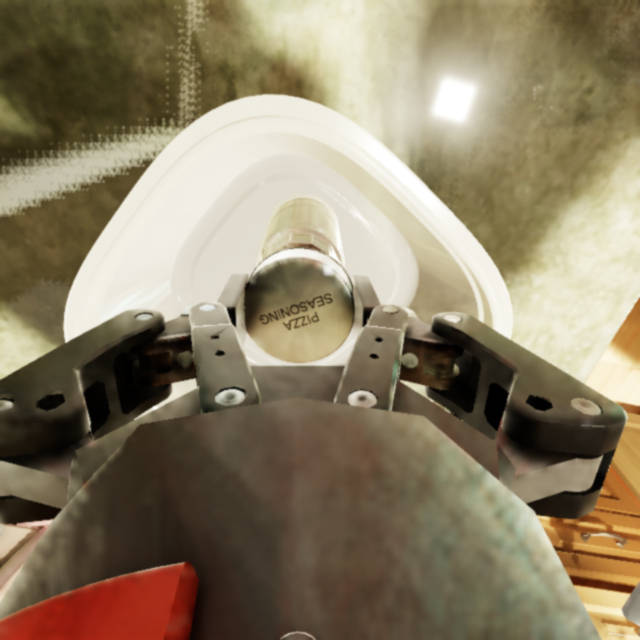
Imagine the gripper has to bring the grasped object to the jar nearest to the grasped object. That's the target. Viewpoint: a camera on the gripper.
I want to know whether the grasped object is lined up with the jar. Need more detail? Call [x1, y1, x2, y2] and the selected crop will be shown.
[190, 200, 360, 370]
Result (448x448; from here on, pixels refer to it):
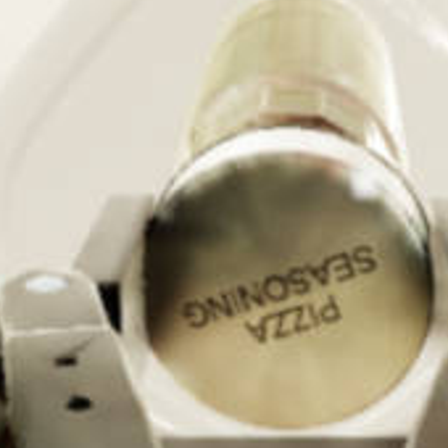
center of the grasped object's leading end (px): (290, 264)
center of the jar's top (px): (287, 213)
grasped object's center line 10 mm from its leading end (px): (286, 287)
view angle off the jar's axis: 23°
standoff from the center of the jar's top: 15.2 mm
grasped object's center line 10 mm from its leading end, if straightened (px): (288, 293)
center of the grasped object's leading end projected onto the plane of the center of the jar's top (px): (293, 225)

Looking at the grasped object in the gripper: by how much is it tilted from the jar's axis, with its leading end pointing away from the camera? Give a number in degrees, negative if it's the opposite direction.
5

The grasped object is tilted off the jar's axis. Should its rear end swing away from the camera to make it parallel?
yes

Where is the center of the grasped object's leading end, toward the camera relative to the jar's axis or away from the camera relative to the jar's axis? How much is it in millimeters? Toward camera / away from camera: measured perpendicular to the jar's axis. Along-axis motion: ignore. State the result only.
away, 2.2 mm

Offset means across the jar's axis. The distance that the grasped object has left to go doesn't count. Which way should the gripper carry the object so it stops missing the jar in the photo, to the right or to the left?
It should carry it to the left.

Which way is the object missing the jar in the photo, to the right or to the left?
It's missing it to the right.
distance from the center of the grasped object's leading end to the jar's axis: 2.5 mm
